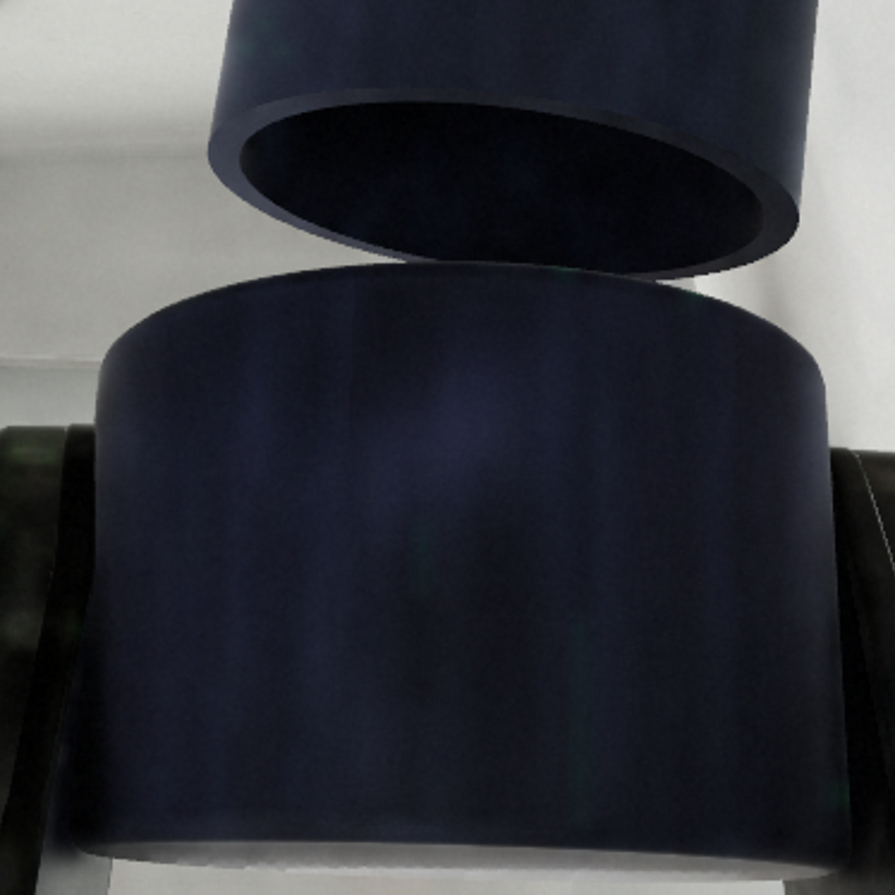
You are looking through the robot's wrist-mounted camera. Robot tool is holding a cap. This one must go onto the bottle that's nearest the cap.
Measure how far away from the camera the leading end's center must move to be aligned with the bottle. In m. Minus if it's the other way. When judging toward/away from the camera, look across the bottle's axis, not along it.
0.001
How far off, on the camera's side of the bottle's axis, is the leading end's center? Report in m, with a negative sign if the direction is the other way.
0.001
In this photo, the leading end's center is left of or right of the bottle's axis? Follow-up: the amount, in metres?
Left, 0.001 m
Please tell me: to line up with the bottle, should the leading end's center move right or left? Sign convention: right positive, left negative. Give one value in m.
0.001
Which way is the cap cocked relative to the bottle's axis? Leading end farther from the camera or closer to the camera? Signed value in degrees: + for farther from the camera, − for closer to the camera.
6
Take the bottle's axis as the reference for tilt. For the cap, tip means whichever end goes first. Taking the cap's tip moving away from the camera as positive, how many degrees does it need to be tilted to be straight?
-6°
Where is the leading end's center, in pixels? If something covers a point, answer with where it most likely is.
(457, 385)
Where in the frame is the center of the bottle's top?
(497, 199)
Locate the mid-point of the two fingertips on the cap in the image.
(451, 500)
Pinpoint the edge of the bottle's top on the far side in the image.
(486, 276)
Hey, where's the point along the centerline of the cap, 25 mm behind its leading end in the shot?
(451, 818)
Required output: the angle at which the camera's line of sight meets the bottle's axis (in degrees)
72 degrees
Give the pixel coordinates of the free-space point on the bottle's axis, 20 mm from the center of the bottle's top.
(456, 518)
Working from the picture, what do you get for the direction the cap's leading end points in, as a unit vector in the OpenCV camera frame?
[0.03, -0.94, 0.33]
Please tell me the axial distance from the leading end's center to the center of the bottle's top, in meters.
0.012 m
